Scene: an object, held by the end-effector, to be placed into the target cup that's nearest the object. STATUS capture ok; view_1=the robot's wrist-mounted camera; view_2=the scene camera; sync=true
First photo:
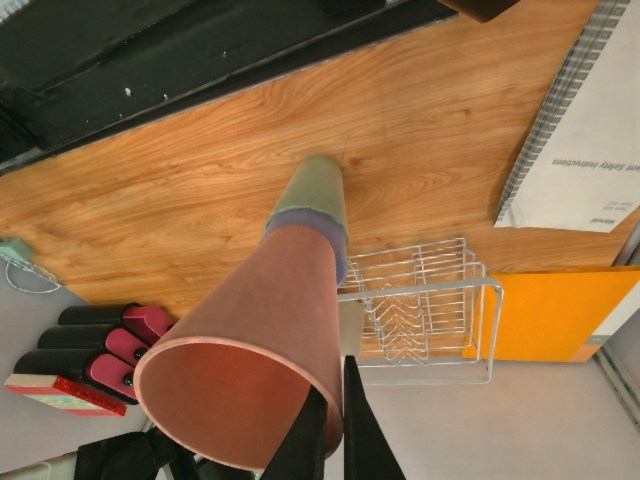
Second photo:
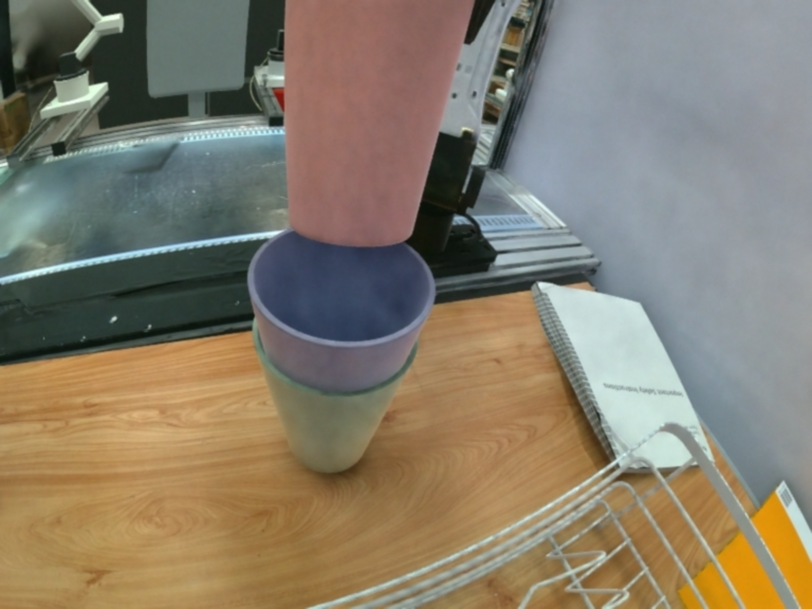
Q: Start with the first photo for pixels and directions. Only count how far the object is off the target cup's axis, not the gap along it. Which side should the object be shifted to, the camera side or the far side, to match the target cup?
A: The far side, 25.0 mm.

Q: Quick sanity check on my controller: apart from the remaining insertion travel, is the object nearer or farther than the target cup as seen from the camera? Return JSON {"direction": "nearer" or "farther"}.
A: {"direction": "nearer"}

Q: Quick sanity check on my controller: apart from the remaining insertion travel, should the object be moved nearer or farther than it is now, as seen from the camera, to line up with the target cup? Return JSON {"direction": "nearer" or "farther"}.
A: {"direction": "farther"}

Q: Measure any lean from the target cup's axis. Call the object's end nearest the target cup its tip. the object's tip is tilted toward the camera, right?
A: no

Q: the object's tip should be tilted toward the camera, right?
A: yes

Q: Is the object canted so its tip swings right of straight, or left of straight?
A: Right

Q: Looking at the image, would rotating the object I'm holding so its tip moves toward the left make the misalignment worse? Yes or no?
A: No
